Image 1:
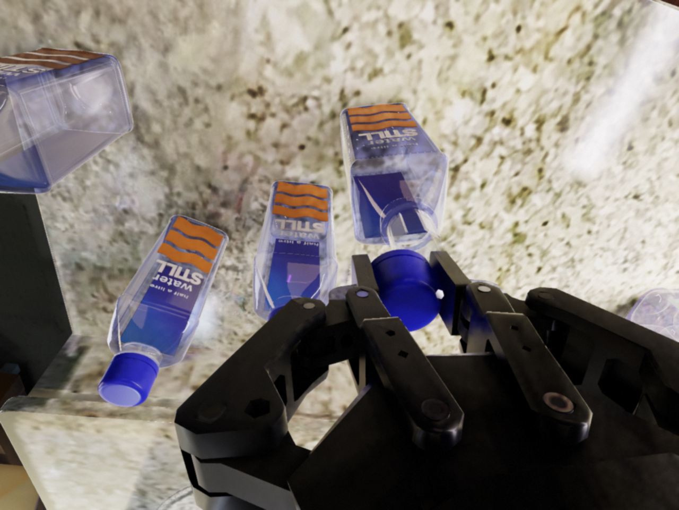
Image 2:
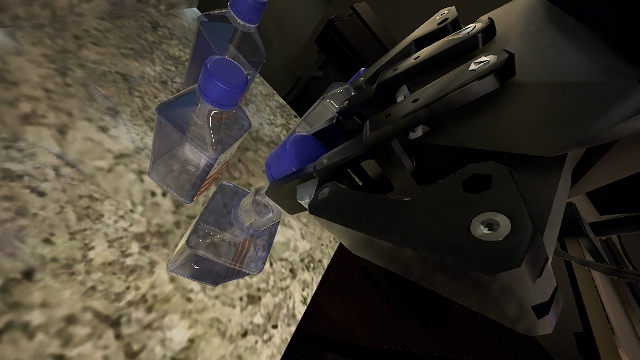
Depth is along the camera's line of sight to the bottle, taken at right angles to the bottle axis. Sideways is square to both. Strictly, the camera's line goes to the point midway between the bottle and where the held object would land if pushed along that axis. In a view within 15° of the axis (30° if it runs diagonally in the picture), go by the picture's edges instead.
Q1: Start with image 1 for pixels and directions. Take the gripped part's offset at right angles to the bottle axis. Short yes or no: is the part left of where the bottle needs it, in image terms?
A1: Yes
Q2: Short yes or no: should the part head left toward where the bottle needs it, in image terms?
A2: No
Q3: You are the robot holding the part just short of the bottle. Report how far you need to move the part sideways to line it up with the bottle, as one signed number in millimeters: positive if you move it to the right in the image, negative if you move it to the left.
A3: +13.4 mm
